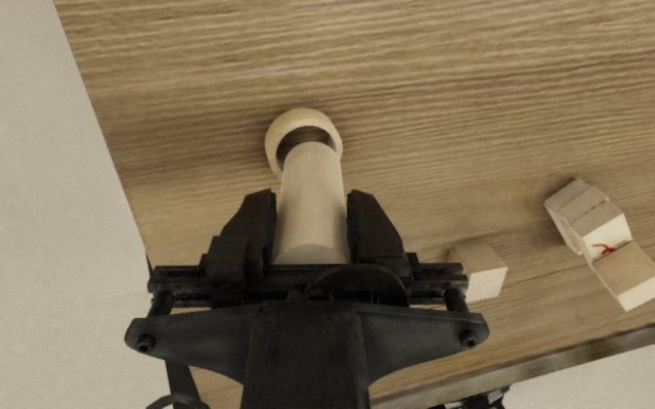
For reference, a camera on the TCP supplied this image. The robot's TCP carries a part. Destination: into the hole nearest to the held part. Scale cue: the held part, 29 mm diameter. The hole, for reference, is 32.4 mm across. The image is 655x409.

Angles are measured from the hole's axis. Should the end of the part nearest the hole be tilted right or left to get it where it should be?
left
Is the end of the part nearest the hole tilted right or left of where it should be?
right
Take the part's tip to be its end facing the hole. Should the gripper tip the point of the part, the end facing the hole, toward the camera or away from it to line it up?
Toward the camera
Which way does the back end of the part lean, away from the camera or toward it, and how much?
Toward the camera, 10 degrees.
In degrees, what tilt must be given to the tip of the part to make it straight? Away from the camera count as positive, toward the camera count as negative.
-10°
